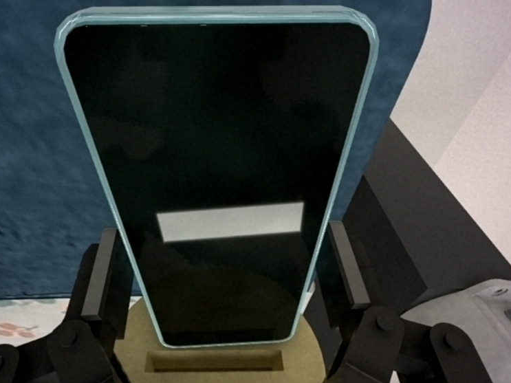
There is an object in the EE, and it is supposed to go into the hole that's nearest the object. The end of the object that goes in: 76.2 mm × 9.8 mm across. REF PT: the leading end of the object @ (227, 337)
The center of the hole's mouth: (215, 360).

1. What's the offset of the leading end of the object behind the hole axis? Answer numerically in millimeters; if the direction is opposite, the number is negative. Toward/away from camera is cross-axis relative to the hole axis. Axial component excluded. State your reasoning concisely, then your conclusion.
Leading end at (227, 337), hole at (215, 360)
Gap along the axis ≈ 3.0 mm
Pushed straight in, it lands at (227, 339)
Its miss has a component of 22.0 px away from the viewer
Scale that way ≈ 1.65 px/mm
Offset = 22.0 / 1.65 = 13.3 mm
=> 13.3

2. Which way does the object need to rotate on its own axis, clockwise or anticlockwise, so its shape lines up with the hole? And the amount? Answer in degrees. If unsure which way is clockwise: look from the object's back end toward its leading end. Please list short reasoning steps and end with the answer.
Across its leading end, its midline runs from (170, 341) to (283, 334)
Matched to the hole, that would run from (170, 339) to (283, 336)
So it's rolled about 1° anticlockwise
=> 1° clockwise

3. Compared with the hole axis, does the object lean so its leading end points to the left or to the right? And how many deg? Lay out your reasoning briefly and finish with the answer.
Leading end at (227, 337)
50 mm back along its center line: (226, 286)
If it were straight, that would be at (234, 293)
The difference has a component of 8.4 px to the left
At about 2.11 px/mm, that's 8.4 / 2.11 = 4.0 mm
Its back end leans asin(4.0 / 50) = 5° that way, so its leading end points to the right
=> 5° right

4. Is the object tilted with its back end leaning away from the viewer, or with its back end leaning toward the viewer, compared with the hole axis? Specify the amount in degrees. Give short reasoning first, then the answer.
If it were straight, the object would be seen about 24° from end-on
It's seen about 28° from end-on
Its back end leans 28 - 24 = 4° away from the viewer, so its leading end points toward the viewer
=> 4° away

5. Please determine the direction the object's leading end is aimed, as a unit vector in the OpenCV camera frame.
[0.00, 0.69, 0.72]
